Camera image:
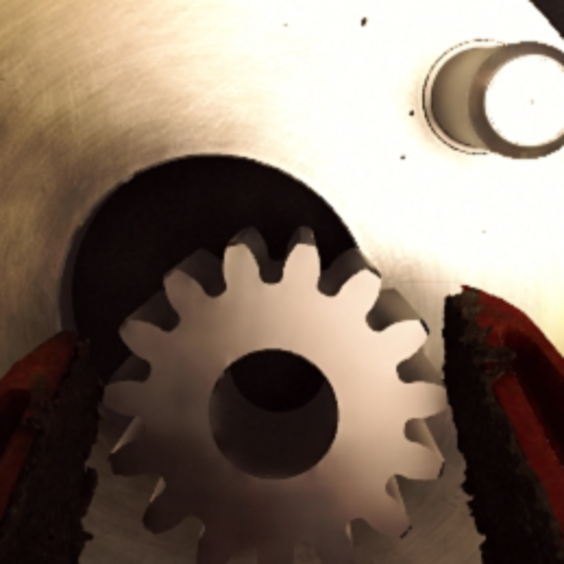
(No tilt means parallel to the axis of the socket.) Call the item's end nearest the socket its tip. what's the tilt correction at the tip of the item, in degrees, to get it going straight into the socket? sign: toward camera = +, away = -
+7°
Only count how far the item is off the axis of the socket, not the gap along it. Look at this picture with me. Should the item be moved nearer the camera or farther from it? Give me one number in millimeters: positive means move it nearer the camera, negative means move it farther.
+3.7 mm
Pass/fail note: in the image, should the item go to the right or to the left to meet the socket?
To the left
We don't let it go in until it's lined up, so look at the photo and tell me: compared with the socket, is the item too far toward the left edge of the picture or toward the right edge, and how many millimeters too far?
Toward the right edge, 11.7 mm
